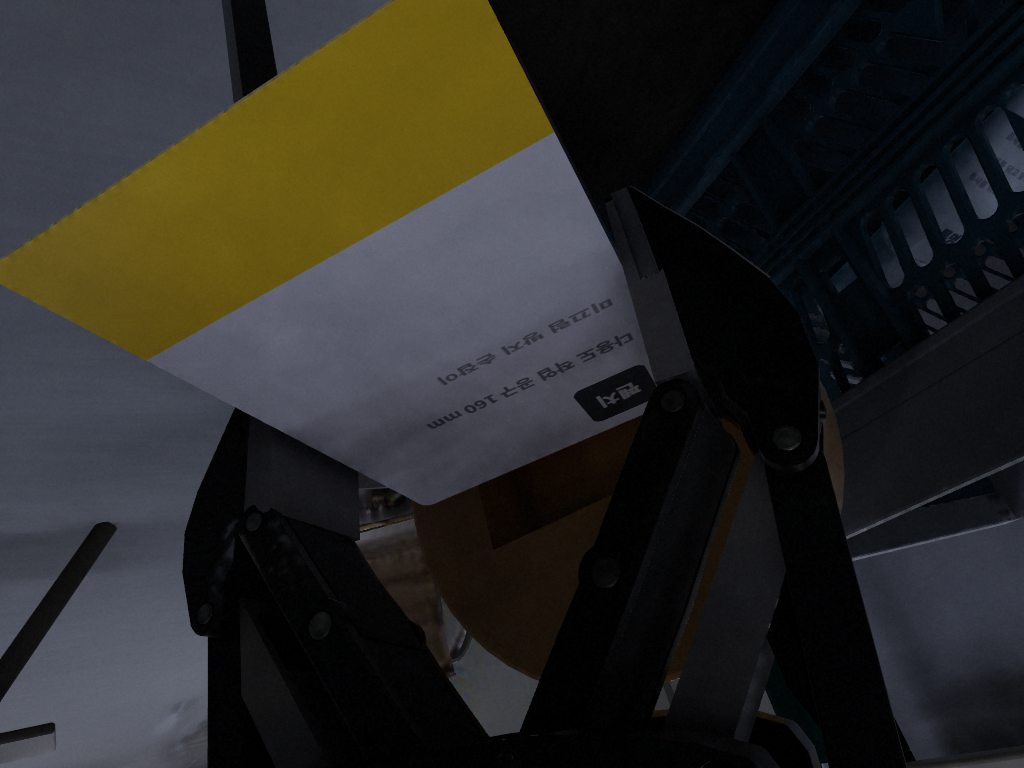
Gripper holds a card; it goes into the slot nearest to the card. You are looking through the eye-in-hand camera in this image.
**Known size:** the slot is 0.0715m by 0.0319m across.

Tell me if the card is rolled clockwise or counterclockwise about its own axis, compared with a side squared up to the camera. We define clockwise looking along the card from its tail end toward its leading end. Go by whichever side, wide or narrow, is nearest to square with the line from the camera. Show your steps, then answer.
Across its leading end, its midline runs from (418, 454) to (663, 345)
Square to the camera, that would run from (436, 499) to (632, 306)
So it's rolled about 25° clockwise
=> clockwise

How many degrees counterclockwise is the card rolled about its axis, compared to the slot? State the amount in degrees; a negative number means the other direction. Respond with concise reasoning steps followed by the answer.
Across its leading end, its midline runs from (418, 454) to (663, 345)
Matched to the slot, that would run from (418, 454) to (663, 345)
So it's rolled about 0°
=> 0

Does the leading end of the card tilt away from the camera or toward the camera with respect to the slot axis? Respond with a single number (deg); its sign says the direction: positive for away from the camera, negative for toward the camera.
2

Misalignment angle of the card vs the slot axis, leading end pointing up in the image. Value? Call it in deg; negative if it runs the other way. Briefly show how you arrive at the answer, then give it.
Leading end at (534, 403)
50 mm back along its center line: (431, 298)
If it were straight, that would be at (400, 343)
The difference has a component of 52.9 px up in the image
At about 5.16 px/mm, that's 52.9 / 5.16 = 10.3 mm
Its tail end leans asin(10.3 / 50) = 12° that way, so its leading end points down in the image
=> -12

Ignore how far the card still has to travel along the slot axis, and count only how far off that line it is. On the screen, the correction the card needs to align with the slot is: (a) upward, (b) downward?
(b) downward

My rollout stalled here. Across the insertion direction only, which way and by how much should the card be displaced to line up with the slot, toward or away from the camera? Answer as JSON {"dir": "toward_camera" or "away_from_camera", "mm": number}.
{"dir": "toward_camera", "mm": 4.0}

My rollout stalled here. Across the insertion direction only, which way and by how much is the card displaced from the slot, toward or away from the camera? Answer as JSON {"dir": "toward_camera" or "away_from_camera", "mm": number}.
{"dir": "away_from_camera", "mm": 4.0}
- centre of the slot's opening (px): (579, 448)
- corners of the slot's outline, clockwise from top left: (466, 451), (671, 338), (720, 444), (493, 550)
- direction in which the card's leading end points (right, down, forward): [0.43, 0.43, 0.80]

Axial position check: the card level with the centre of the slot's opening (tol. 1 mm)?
no
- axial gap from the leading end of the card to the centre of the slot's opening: 22.9 mm
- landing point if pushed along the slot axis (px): (576, 421)
